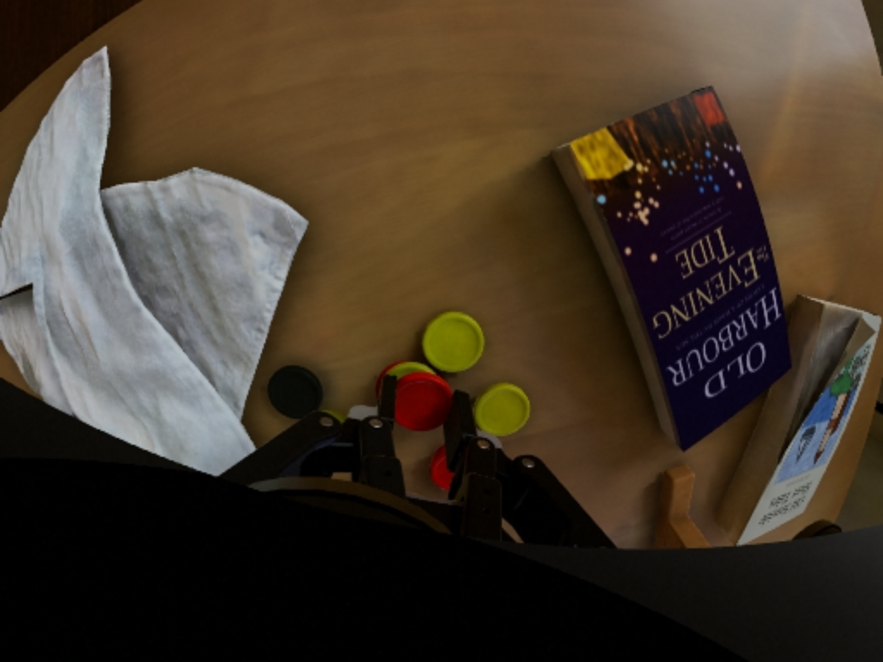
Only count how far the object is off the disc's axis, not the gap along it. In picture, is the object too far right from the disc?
Yes

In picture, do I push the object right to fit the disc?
No

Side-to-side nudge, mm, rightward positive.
-5 mm

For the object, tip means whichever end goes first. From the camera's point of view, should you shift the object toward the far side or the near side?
The far side

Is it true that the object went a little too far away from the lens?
No
